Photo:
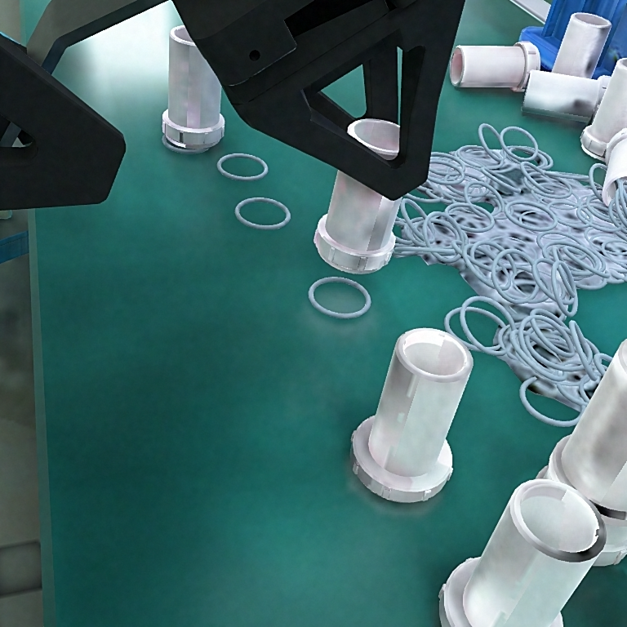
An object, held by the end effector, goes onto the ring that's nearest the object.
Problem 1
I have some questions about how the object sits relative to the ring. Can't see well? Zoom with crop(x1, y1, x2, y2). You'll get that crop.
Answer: crop(200, 70, 500, 370)
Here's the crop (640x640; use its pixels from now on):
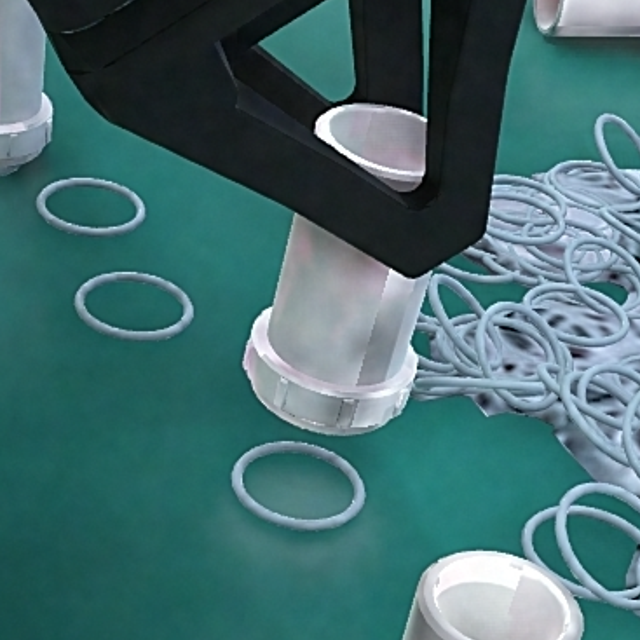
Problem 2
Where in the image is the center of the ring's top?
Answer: (299, 481)
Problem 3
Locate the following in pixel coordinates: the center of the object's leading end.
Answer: (322, 392)
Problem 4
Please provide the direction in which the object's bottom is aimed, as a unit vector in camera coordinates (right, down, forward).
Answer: [-0.19, 0.75, 0.64]
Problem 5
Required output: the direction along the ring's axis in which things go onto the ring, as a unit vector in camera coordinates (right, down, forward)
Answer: [-0.14, 0.76, 0.63]
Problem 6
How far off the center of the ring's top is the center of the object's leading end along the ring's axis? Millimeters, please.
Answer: 12.0 mm
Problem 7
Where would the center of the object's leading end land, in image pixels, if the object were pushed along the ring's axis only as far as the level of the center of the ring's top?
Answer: (311, 445)
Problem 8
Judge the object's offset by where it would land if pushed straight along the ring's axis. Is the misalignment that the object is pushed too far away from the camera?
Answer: Yes
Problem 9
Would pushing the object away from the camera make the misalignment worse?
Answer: Yes
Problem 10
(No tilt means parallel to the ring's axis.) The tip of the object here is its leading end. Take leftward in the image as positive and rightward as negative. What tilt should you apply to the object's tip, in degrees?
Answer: -3.0°
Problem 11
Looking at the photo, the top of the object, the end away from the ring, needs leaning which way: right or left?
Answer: left
